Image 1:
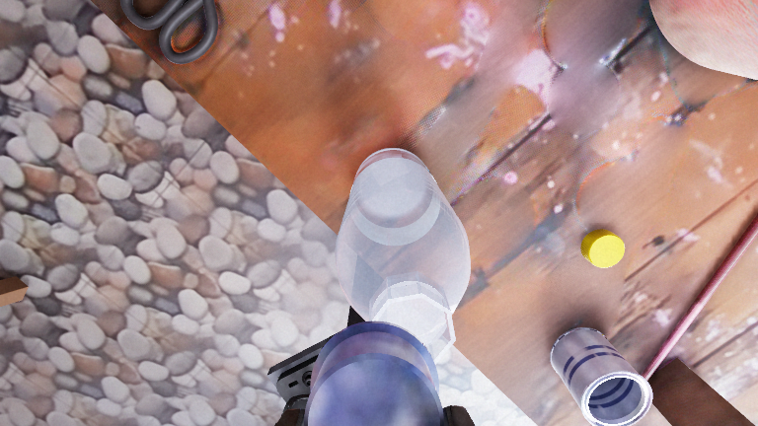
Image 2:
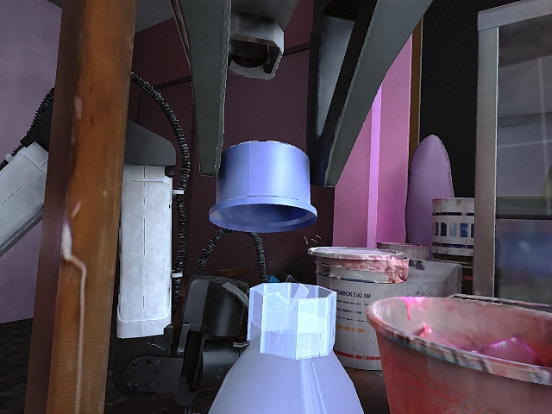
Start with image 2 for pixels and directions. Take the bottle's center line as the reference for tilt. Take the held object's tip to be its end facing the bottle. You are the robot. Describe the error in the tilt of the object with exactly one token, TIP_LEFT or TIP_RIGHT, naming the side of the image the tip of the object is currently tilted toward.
TIP_RIGHT
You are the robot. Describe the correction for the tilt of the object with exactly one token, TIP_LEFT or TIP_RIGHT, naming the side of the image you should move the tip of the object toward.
TIP_LEFT
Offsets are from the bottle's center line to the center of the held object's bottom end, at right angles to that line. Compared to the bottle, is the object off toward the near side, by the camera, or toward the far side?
Toward the near side, 4.2 mm.
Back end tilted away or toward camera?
away
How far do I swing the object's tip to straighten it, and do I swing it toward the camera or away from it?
15°, away from the camera
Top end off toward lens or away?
away
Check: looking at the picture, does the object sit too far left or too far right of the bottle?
Too far left
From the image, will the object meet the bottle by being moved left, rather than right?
No
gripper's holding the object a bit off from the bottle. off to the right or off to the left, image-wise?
to the left
